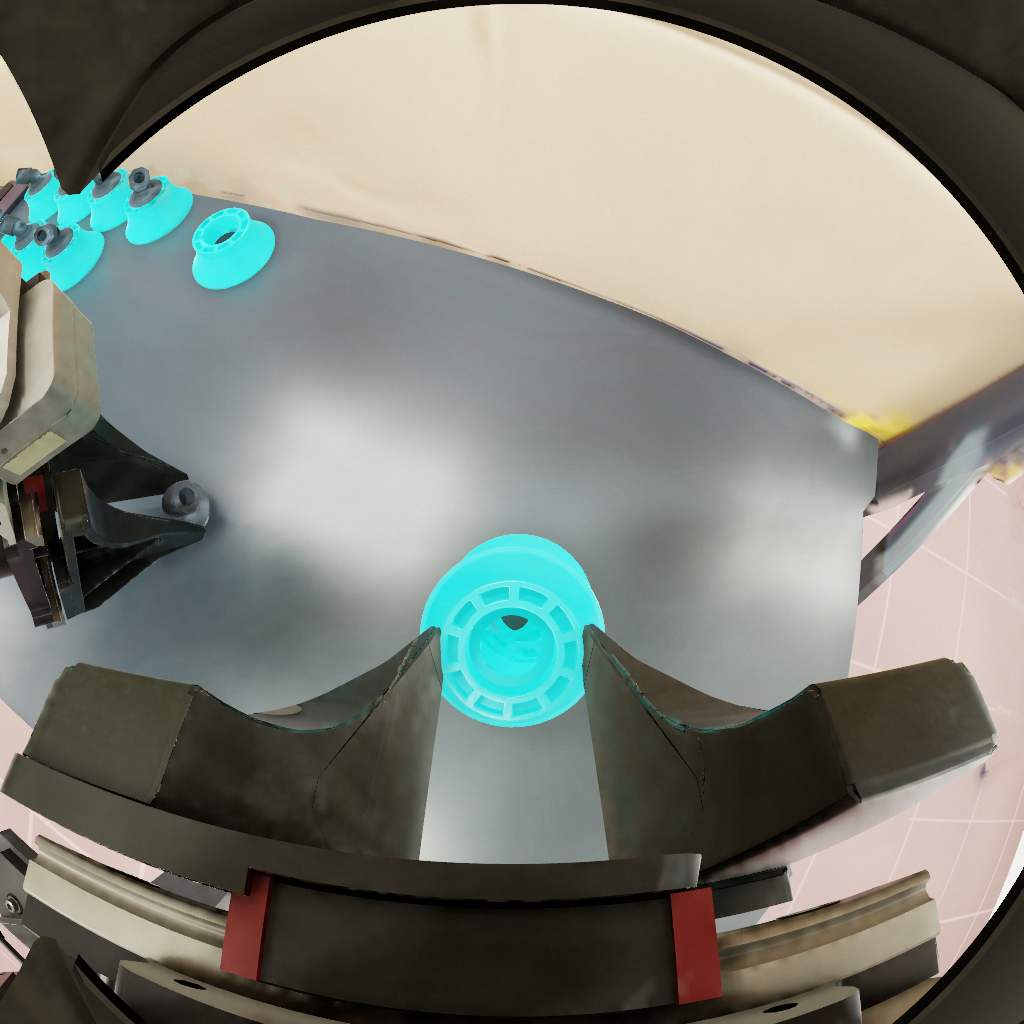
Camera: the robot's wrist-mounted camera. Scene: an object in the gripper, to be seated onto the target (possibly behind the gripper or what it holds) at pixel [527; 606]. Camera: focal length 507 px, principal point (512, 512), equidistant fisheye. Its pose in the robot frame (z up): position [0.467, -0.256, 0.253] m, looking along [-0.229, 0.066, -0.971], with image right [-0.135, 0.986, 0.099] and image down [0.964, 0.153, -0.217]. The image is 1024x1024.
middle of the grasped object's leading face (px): (512, 638)
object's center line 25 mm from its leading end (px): (511, 652)
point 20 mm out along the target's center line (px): (535, 604)
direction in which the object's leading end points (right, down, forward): [0.02, 0.09, 1.00]
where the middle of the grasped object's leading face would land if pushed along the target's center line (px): (508, 637)
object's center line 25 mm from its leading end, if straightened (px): (521, 641)
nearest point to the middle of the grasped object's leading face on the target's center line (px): (532, 605)
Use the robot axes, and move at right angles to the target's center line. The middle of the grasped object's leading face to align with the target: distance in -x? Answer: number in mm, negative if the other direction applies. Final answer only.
12
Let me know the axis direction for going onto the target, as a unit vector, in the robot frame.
[0.00, 0.00, -1.00]
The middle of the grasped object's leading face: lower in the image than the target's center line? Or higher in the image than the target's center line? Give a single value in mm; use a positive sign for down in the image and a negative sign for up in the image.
11
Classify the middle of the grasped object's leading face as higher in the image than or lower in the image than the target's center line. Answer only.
lower
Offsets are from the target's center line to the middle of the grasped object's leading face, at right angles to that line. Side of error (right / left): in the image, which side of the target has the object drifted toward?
Left
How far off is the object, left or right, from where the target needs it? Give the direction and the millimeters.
7 mm left
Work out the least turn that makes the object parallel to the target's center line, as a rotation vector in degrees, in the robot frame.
[-5, -8, 0]
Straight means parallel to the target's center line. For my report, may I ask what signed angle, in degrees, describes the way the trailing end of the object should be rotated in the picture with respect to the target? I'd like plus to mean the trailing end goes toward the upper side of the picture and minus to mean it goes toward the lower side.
+8°
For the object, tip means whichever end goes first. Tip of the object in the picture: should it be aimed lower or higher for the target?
lower
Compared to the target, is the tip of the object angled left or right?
Right.
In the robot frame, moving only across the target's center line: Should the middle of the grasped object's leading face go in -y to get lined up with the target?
no
